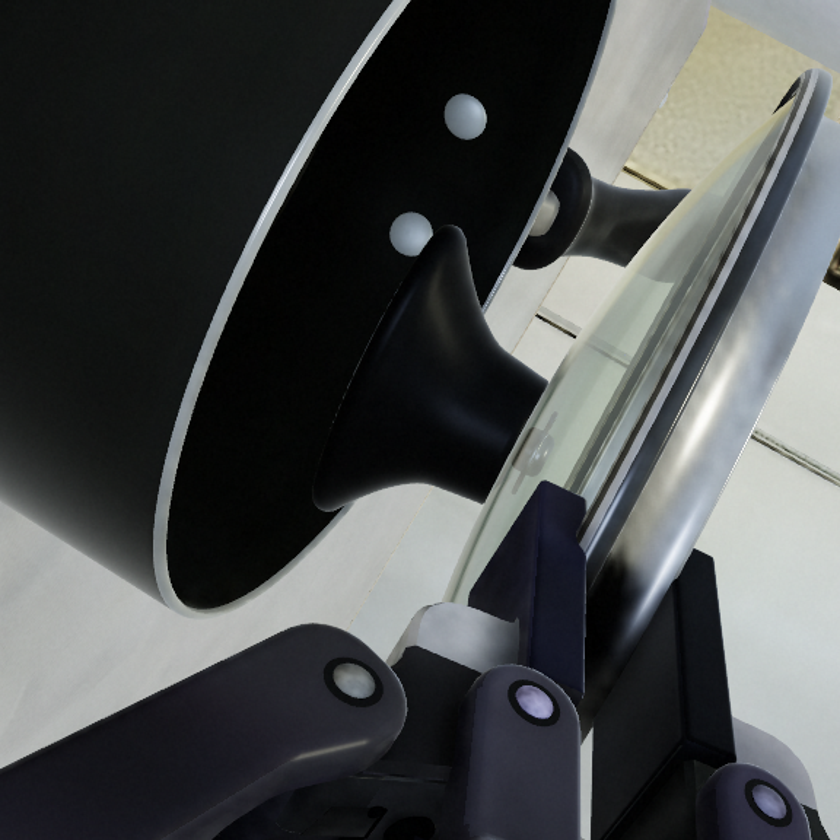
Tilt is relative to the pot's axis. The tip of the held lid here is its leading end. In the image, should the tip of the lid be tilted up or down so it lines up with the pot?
up
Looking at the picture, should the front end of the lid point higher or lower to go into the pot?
higher
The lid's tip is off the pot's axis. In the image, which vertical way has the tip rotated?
Down
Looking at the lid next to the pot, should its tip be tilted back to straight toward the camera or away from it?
Its tip should be tilted back away from the camera.
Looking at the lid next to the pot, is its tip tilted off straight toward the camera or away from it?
Its tip is tilted off toward the camera.
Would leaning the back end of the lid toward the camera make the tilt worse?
No
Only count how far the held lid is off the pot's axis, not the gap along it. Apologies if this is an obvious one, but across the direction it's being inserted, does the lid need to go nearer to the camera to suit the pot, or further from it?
further
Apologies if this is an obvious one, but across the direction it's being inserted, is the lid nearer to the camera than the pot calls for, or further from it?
nearer
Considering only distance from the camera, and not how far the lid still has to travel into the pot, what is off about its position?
It is too close to the camera
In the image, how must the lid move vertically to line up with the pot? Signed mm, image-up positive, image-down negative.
+23.3 mm
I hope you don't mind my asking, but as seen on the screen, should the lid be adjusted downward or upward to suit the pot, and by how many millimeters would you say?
Upward, 23.3 mm
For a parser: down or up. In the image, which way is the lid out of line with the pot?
down
